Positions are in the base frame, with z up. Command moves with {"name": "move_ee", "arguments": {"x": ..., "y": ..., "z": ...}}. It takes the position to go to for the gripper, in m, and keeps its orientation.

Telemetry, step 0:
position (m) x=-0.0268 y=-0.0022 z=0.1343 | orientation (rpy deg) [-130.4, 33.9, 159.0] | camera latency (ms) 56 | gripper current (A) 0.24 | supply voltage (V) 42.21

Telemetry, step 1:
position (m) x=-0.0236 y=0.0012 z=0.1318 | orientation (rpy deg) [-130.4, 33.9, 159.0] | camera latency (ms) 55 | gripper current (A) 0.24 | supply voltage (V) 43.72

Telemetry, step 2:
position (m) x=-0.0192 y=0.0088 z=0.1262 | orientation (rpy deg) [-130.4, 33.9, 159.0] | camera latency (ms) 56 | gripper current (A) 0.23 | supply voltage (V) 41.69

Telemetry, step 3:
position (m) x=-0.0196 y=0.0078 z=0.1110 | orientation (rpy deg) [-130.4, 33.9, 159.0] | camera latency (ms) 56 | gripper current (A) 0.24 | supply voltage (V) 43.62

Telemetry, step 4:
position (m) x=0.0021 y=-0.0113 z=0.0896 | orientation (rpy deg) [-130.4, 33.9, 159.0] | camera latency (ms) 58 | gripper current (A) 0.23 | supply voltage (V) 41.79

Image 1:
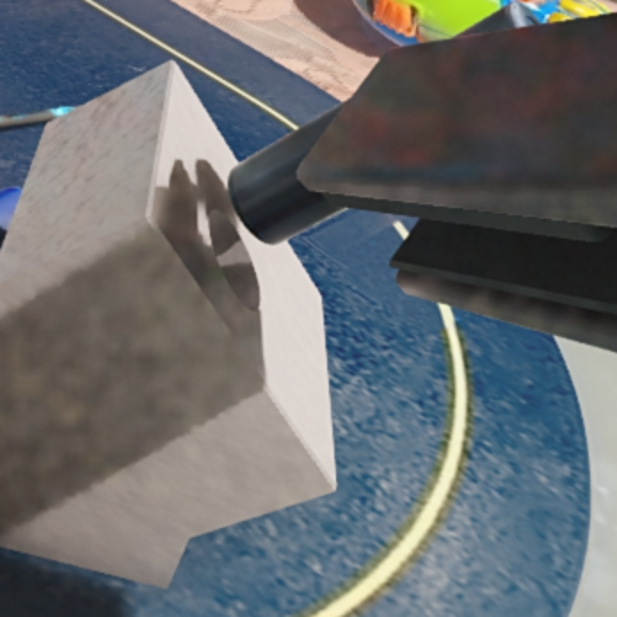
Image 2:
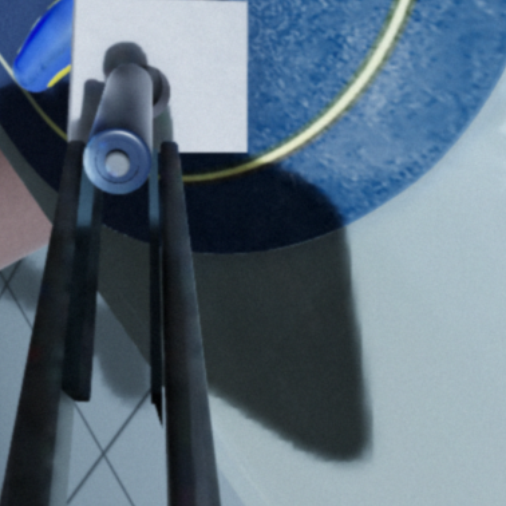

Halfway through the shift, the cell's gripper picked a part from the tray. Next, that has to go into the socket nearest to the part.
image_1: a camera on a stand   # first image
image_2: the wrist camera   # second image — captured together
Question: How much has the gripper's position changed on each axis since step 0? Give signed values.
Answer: x=0.0289 y=-0.0091 z=-0.0447

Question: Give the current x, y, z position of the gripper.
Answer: x=0.0021 y=-0.0113 z=0.0896
